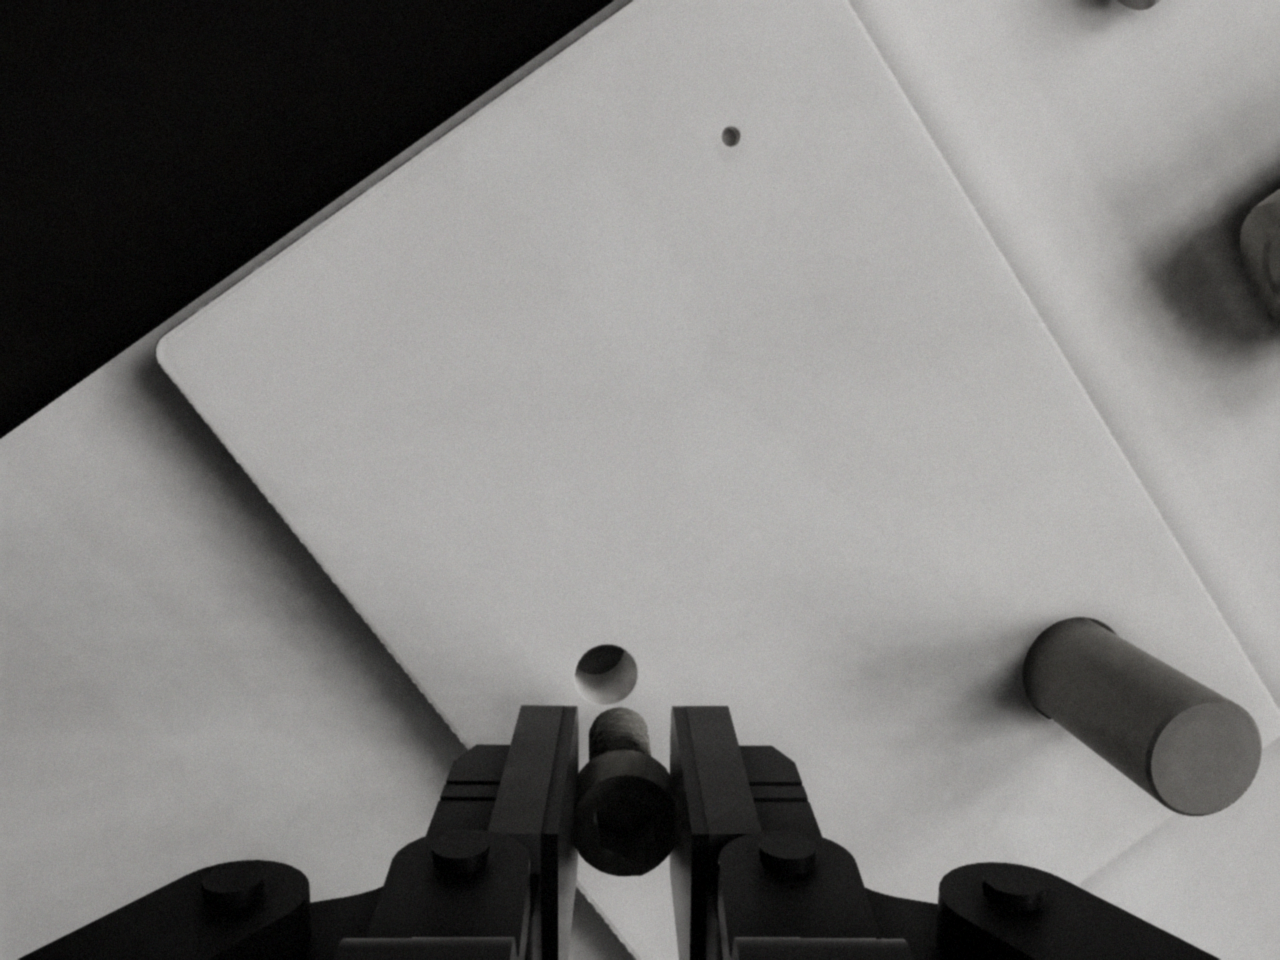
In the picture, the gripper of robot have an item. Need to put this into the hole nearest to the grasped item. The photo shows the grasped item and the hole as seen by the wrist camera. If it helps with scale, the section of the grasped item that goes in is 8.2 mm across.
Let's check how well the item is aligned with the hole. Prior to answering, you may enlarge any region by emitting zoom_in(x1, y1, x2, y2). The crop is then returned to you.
zoom_in(480, 570, 770, 860)
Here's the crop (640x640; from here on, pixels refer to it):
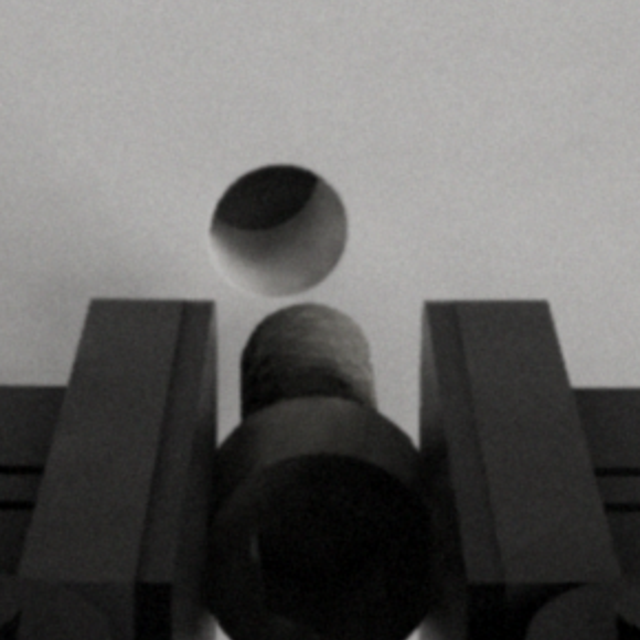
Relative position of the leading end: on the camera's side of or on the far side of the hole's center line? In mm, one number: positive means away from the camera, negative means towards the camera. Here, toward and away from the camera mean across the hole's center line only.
4.4
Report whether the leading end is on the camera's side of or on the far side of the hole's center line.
far side
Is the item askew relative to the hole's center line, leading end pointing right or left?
right
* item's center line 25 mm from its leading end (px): [318, 539]
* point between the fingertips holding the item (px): [318, 520]
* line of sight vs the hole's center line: 20°
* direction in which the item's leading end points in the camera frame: [-0.04, -0.18, 0.98]
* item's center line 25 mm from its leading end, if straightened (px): [363, 535]
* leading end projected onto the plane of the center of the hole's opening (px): [283, 297]
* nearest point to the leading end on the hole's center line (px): [301, 295]
